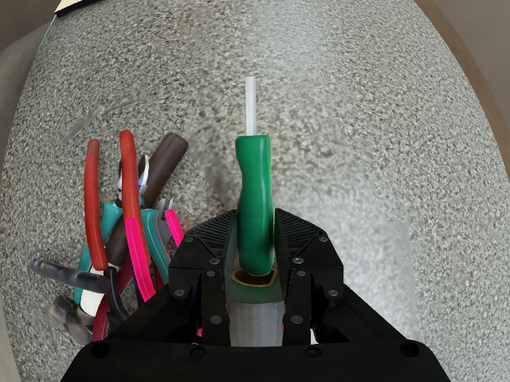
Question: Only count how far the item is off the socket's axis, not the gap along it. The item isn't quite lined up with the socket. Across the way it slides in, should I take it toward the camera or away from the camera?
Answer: toward
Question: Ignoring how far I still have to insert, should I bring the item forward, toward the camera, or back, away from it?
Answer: I should bring it forward.
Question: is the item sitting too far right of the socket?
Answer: yes
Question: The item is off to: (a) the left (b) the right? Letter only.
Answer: b
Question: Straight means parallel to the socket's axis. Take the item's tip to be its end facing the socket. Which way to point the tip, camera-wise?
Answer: Toward the camera.
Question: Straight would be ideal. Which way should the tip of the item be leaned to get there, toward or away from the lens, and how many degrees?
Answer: Toward the lens, 5°
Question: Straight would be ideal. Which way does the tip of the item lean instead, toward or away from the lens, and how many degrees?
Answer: Away from the lens, 5°
